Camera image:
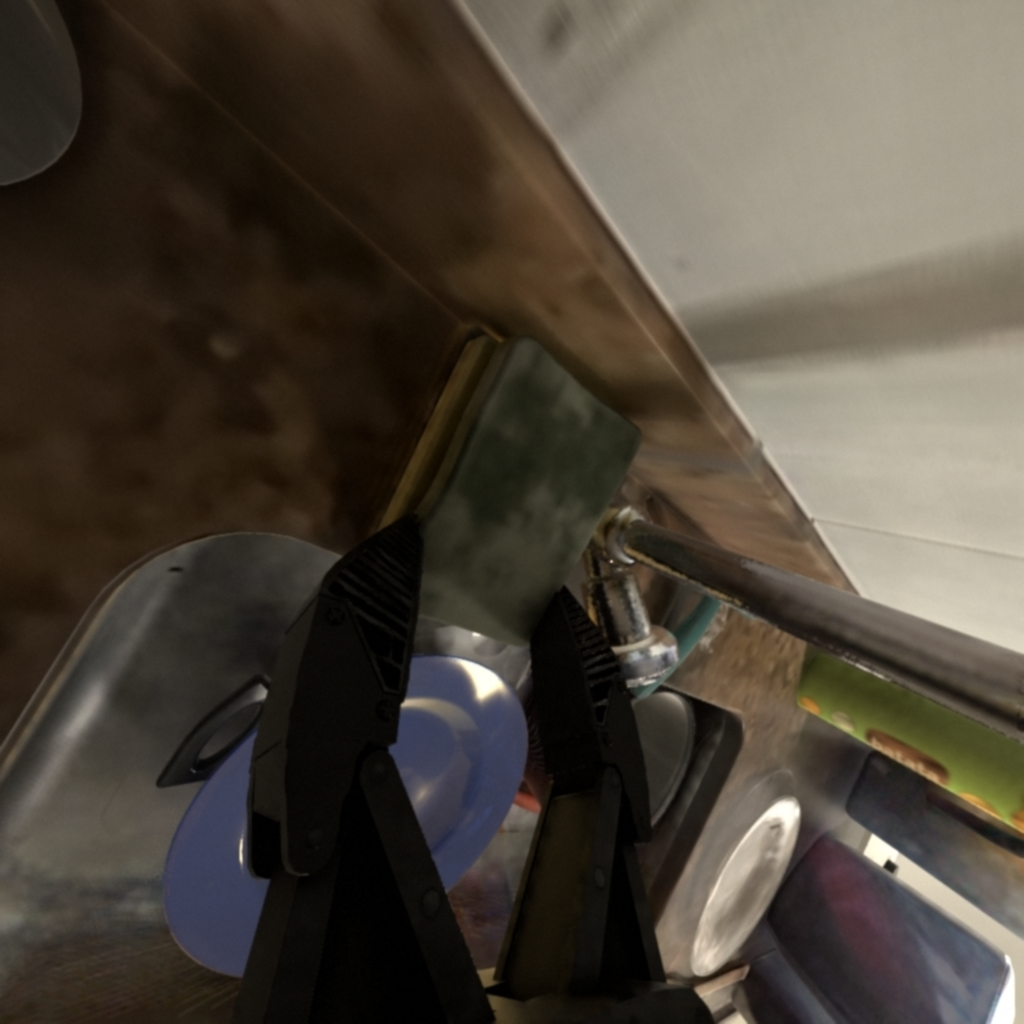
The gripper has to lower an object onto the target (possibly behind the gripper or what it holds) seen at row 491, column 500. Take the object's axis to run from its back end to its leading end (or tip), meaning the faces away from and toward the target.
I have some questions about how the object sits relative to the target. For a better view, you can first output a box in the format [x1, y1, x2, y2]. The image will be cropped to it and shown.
[170, 280, 650, 760]
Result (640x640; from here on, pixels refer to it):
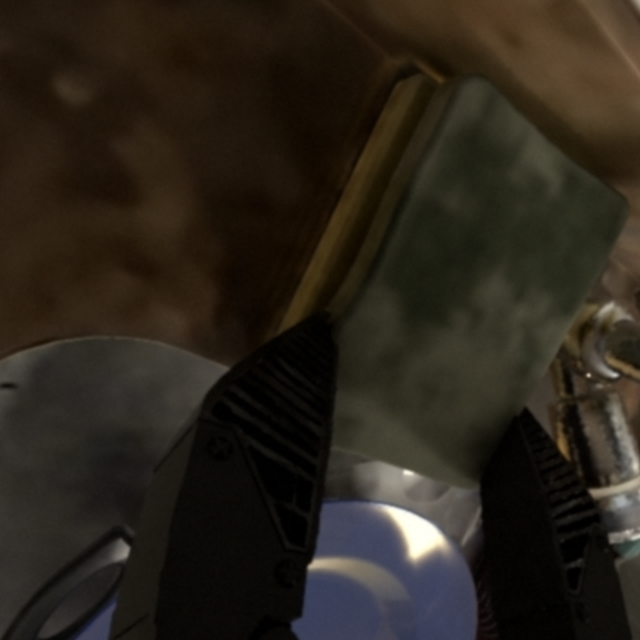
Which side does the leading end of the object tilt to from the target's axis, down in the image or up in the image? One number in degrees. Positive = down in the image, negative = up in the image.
-6
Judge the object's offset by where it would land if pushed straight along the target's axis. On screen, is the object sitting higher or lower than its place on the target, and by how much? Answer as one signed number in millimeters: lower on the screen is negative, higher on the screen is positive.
-3 mm
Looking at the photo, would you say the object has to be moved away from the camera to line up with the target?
Yes
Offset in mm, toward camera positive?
3 mm
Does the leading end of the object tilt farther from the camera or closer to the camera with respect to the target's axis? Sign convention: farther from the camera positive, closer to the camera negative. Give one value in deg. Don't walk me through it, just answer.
+3
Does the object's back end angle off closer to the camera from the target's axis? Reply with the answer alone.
yes
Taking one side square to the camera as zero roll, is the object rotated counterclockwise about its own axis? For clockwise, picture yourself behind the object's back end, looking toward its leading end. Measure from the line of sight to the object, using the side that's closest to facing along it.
yes
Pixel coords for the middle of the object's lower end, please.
x=448, y=292
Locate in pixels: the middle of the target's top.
x=441, y=282
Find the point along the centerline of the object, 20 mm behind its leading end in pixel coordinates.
x=477, y=311
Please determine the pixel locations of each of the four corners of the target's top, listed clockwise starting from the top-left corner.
x=420, y=67, x=578, y=192, x=457, y=453, x=263, y=397
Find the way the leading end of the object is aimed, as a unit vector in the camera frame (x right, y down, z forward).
[-0.43, -0.29, 0.86]
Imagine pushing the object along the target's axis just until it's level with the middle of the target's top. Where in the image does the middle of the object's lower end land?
x=431, y=286
